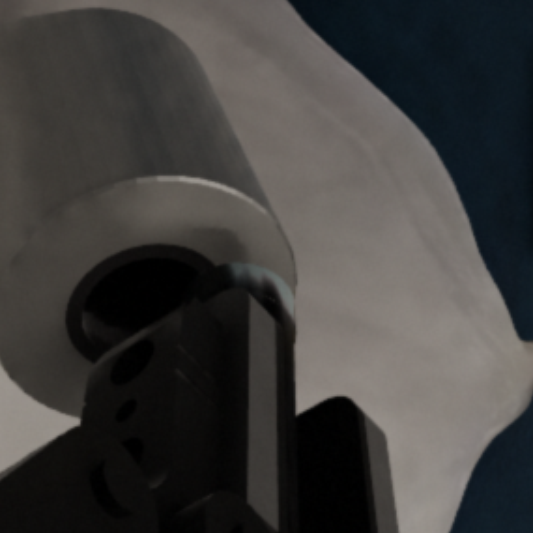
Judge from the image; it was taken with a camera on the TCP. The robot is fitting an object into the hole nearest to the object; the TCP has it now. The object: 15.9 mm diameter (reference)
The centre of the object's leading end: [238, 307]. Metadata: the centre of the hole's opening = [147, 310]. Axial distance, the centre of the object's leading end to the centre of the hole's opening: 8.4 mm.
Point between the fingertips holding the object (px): [250, 428]
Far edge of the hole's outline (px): [165, 355]
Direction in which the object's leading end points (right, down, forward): [0.02, -0.65, 0.76]
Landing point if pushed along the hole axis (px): [223, 270]
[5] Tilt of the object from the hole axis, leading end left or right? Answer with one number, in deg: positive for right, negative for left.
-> 15
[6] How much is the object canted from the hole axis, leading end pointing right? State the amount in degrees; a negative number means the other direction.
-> 15
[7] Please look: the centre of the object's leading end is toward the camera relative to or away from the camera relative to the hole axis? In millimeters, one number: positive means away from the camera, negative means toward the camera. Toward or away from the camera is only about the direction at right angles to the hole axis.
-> -2
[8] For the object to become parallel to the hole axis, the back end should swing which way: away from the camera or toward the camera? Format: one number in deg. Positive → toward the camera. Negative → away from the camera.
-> -5
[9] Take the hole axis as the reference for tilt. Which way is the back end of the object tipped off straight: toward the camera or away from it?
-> The back end is tipped toward the camera.
